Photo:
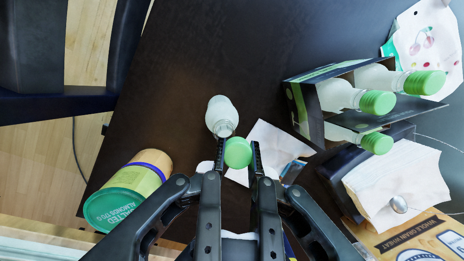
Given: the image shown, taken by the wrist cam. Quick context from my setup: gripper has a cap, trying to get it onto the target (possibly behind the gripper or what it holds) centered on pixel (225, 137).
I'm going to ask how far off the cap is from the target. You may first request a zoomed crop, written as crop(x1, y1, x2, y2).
crop(180, 90, 280, 190)
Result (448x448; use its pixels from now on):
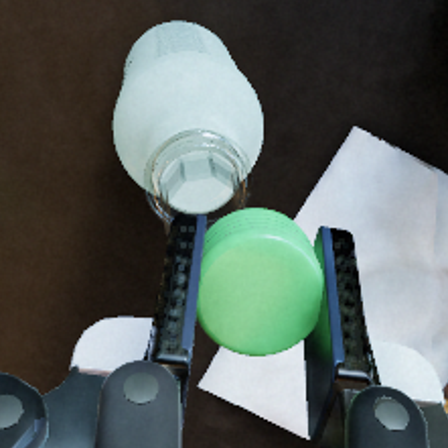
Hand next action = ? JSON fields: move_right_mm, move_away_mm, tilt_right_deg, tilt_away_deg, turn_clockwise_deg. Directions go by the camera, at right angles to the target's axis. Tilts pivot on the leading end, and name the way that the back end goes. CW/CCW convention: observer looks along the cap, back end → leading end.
{"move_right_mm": -8.0, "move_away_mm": -8.0, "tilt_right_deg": 4, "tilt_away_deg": 9, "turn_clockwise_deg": 0}
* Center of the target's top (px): (204, 213)
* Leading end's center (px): (254, 265)
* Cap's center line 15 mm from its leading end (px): (258, 291)
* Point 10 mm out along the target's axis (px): (207, 231)
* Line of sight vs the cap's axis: 19.8°
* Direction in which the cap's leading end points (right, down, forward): [-0.02, -0.21, 0.98]
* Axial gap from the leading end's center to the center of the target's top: 14.7 mm
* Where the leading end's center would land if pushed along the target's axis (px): (245, 235)
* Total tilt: 9.7°
